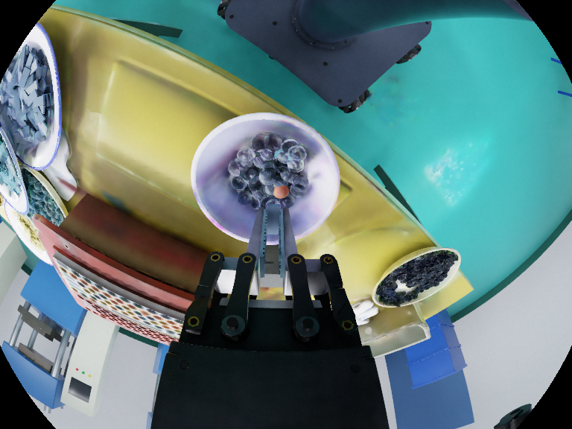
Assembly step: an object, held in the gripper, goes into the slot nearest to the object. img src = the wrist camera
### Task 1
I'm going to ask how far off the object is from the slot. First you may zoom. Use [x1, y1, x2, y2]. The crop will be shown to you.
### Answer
[220, 180, 320, 280]
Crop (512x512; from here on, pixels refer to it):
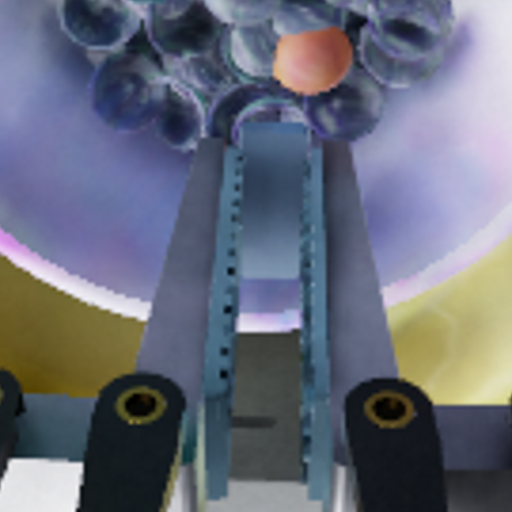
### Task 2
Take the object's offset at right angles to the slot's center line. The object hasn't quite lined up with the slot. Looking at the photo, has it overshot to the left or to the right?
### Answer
It has overshot to the right.
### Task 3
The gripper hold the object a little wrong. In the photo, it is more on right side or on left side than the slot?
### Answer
Right side
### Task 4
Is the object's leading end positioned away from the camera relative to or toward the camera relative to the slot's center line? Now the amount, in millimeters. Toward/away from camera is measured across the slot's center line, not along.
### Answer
Away, 4 mm
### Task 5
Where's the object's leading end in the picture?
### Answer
[270, 275]
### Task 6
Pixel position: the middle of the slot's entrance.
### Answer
[245, 422]
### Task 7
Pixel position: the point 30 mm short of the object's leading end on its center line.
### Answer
[273, 147]
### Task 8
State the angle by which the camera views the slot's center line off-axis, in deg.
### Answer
37 degrees
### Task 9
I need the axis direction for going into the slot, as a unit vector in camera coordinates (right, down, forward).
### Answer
[-0.11, 0.76, 0.63]
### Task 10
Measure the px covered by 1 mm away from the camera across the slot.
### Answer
3.8
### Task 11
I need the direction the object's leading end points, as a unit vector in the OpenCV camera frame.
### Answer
[-0.06, 0.78, 0.62]
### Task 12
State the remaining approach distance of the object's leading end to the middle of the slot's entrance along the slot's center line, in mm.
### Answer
40 mm
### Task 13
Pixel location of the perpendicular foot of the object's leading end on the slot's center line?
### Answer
[257, 290]
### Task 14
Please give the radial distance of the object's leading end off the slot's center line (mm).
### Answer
5 mm
